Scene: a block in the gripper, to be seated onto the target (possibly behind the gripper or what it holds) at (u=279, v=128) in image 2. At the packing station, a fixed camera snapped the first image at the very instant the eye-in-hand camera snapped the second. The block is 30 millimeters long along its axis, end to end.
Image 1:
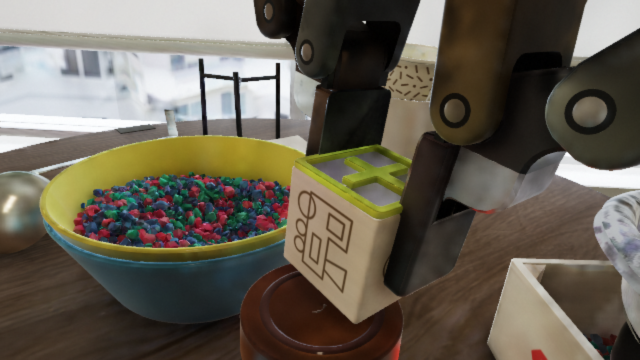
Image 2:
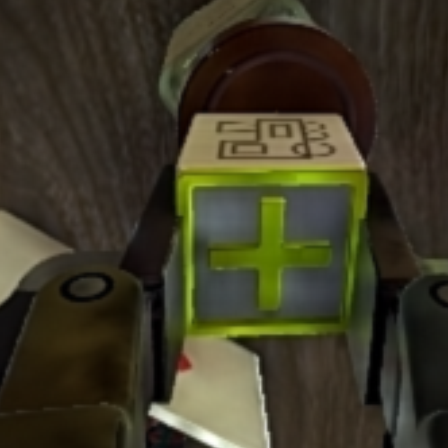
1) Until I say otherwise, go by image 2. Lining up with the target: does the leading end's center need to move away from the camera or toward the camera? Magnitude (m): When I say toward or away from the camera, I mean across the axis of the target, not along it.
0.0064 m toward
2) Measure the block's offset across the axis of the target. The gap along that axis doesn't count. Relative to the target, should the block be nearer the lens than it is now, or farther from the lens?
Nearer
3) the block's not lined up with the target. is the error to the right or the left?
to the left
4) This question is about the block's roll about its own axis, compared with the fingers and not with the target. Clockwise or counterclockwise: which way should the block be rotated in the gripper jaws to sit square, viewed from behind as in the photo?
Clockwise
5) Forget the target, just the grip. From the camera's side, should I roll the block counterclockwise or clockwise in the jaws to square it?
clockwise
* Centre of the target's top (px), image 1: [322, 304]
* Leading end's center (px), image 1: [356, 269]
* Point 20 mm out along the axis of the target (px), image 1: [327, 242]
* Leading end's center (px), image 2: [267, 182]
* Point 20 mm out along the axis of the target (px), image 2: [293, 160]
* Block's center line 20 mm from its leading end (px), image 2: [268, 228]
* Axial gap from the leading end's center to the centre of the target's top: 0.0105 m
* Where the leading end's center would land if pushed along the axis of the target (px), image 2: [261, 163]
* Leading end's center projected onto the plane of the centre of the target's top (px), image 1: [353, 299]
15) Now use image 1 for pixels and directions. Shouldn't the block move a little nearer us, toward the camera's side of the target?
Yes
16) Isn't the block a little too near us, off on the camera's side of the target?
No
